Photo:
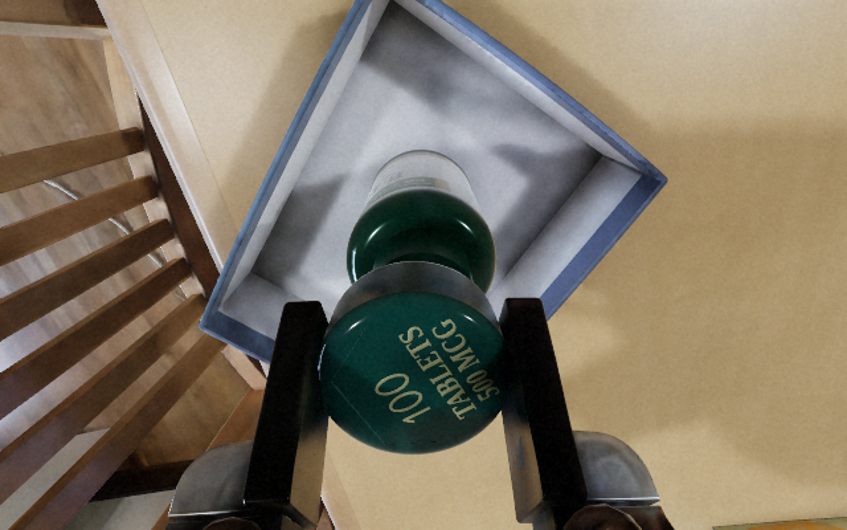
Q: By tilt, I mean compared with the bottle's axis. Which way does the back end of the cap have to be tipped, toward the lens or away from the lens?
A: Away from the lens

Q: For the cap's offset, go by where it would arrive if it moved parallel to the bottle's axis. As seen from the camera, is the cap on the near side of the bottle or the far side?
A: near

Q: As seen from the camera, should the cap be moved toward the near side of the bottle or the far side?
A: far

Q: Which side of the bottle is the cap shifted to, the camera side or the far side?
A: The camera side, 2 mm.

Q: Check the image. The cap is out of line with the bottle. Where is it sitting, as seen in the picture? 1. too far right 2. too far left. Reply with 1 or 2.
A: 2

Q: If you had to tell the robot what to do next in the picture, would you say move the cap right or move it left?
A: I'd say move it right.
